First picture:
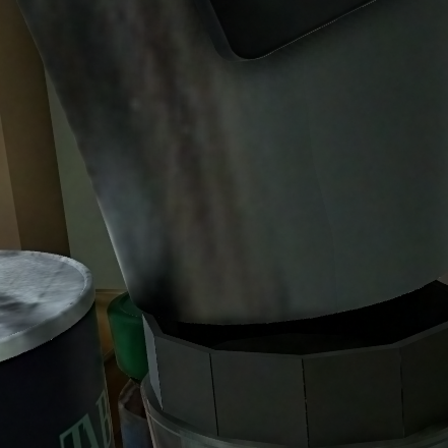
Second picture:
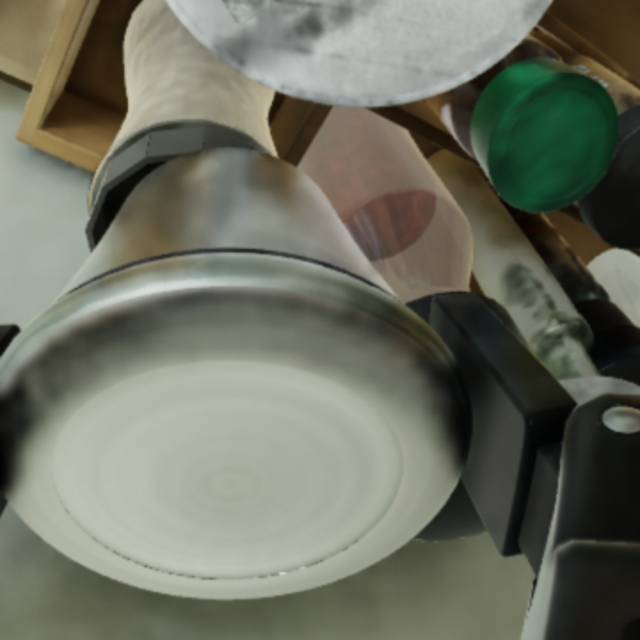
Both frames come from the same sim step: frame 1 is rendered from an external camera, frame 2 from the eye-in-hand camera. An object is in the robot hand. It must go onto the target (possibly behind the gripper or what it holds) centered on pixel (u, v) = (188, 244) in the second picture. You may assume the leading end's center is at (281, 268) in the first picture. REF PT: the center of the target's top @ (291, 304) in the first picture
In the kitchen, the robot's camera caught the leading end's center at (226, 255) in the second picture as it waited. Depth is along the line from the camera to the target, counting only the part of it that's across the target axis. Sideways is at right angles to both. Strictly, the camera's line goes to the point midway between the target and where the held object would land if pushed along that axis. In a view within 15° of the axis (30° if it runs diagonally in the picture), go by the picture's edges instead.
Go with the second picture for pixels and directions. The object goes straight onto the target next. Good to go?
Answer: No. Swing the object's tail end 5° further from the camera, pivoting on its leading end. Shift the object 8.1 mm to the left. Then slide it straight on.
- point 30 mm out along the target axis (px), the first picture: (276, 103)
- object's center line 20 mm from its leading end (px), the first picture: (259, 145)
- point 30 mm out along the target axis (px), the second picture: (181, 341)
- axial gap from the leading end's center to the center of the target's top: 3.4 mm
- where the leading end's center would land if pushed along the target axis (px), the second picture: (226, 246)
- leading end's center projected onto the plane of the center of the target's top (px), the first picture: (282, 288)

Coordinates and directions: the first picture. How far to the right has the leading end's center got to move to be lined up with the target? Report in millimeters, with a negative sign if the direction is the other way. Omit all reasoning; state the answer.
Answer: +1.1

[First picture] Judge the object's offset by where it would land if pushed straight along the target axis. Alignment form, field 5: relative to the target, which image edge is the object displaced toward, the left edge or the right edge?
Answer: Left edge
